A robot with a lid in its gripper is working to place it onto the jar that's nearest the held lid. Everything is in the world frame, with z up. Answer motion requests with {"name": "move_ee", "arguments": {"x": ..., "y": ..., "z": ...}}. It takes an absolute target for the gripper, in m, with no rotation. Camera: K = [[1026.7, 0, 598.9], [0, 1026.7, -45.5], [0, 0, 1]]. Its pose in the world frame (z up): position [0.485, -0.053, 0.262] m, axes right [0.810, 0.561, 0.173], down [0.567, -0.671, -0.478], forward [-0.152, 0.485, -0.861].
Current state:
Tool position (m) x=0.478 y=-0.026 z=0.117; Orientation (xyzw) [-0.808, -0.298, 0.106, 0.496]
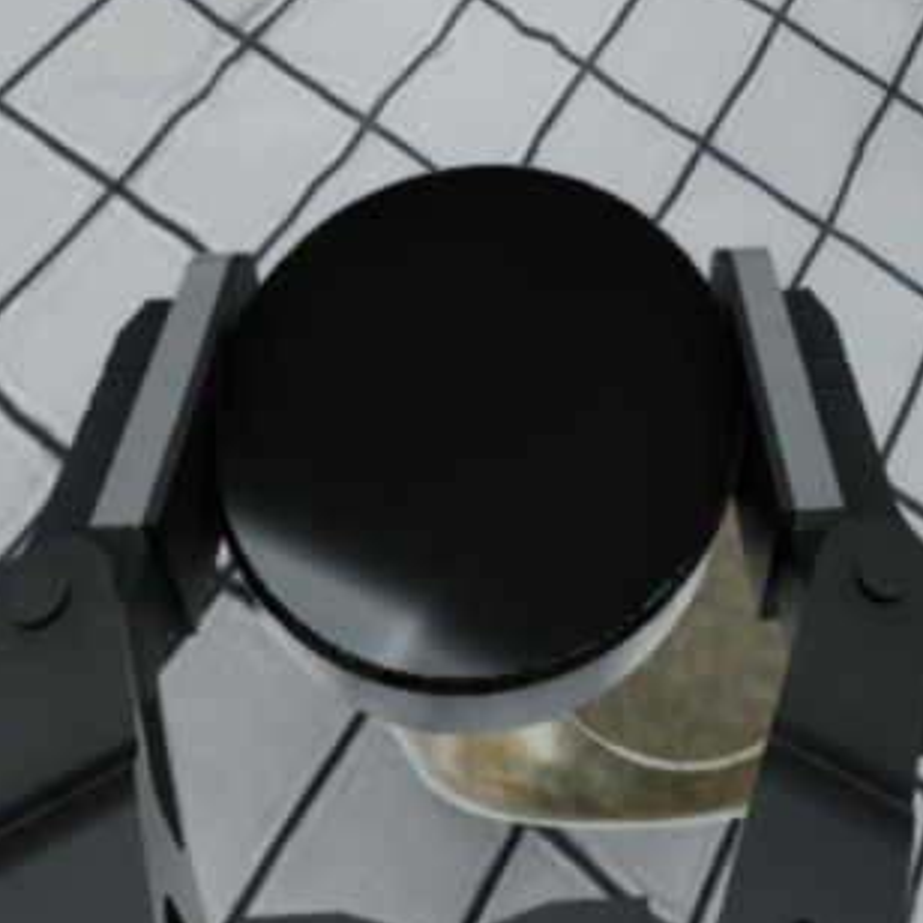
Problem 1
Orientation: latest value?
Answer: [-0.808, -0.298, 0.106, 0.496]

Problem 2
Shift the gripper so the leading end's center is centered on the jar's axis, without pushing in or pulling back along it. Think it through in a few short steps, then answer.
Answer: Now at x=0.478 y=-0.026 z=0.117
Move by x=0.033 y=0.008 z=0.000
x: 0.478 + 0.033 = 0.511
y: -0.026 + 0.008 = -0.018
z: 0.117 + 0.000 = 0.117
=> {"name": "move_ee", "arguments": {"x": 0.511, "y": -0.018, "z": 0.117}}

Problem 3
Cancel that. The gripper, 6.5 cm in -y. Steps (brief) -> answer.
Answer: Now at x=0.478 y=-0.026 z=0.117
Move by x=0.000 y=-0.065 z=0.000
x: 0.478 + 0.000 = 0.478
y: -0.026 - 0.065 = -0.091
z: 0.117 + 0.000 = 0.117
=> {"name": "move_ee", "arguments": {"x": 0.478, "y": -0.091, "z": 0.117}}
